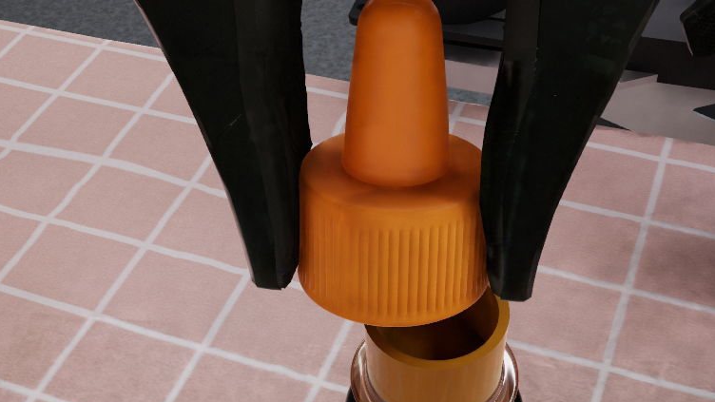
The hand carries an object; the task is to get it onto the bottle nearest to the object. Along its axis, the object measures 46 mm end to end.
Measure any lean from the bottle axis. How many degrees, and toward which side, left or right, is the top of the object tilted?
2 degrees, right
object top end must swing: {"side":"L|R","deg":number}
{"side":"L","deg":2}
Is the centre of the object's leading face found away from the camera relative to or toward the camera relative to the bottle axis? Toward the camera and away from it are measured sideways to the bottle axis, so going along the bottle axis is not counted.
Toward
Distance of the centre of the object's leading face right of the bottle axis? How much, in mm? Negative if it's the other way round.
-7
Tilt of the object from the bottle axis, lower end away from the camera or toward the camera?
Toward
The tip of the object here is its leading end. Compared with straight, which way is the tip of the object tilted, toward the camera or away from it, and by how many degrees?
Toward the camera, 14°
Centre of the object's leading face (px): [393, 271]
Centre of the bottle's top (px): [435, 310]
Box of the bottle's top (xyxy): [361, 256, 509, 369]
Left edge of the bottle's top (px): [361, 310]
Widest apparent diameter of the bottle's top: 148 px
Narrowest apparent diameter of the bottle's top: 112 px
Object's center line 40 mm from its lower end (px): [396, 33]
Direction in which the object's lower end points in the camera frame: [0.01, 0.83, 0.55]
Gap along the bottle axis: 11 mm
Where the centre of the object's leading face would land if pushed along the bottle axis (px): [395, 314]
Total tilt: 14 degrees
